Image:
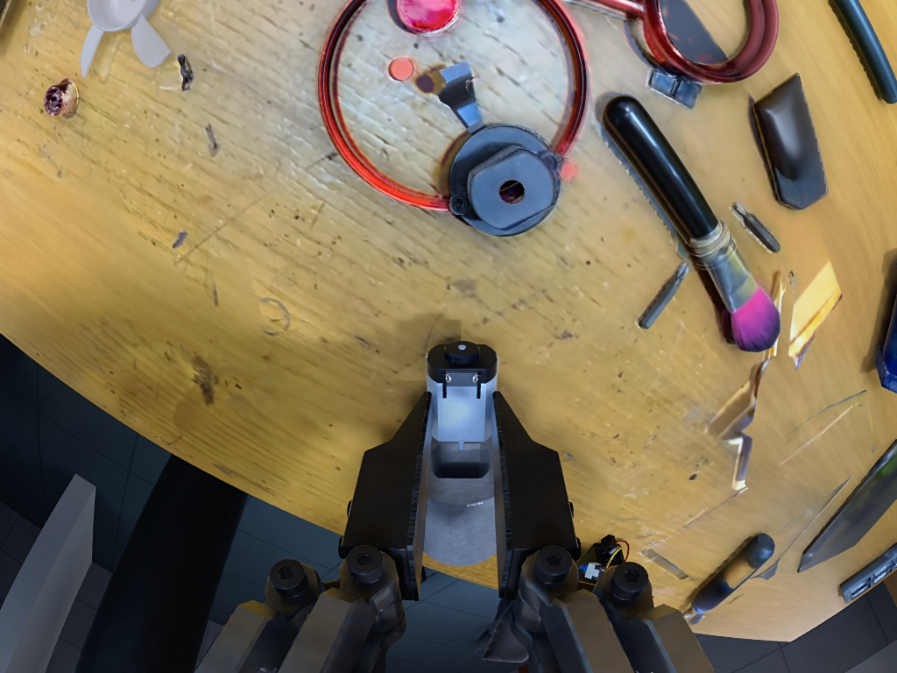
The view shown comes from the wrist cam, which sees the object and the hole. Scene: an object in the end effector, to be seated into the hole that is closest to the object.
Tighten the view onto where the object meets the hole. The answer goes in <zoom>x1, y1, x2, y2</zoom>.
<zoom>340, 320, 550, 530</zoom>
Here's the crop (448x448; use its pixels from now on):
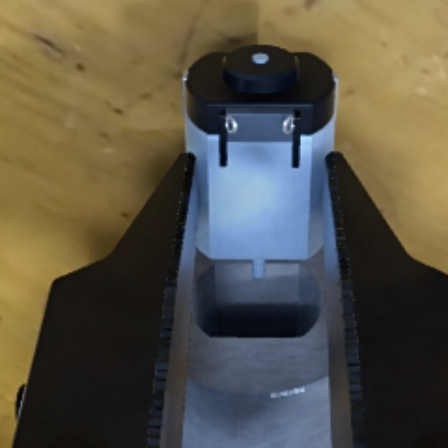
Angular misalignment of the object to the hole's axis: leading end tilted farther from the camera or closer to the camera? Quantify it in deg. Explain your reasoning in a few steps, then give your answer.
If it were straight, the object would be seen about 43° from end-on
It's seen about 51° from end-on
Its tail end leans 51 - 43 = 8° farther from the camera, so its leading end points closer to the camera
=> 8 deg closer
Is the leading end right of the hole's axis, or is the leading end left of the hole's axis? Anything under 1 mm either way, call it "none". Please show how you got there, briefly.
Leading end at [258, 275], hole at [256, 299]
Gap along the axis ≈ 8.9 mm
Pushed straight in, it lands at [258, 314]
Its miss has a component of 2.4 px right
Scale that way ≈ 6.43 px/mm
Offset = 2.4 / 6.43 = 0.4 mm
=> none
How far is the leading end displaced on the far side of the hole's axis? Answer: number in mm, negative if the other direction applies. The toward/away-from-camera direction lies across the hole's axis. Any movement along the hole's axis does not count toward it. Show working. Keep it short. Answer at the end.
Leading end at [258, 275], hole at [256, 299]
Gap along the axis ≈ 8.9 mm
Pushed straight in, it lands at [258, 314]
Its miss has a component of 14.5 px closer to the camera
Scale that way ≈ 4.75 px/mm
Offset = 14.5 / 4.75 = 3.1 mm
=> -3.1
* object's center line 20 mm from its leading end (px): [259, 162]
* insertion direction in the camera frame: [0.02, 0.84, 0.54]
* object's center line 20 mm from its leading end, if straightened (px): [257, 173]
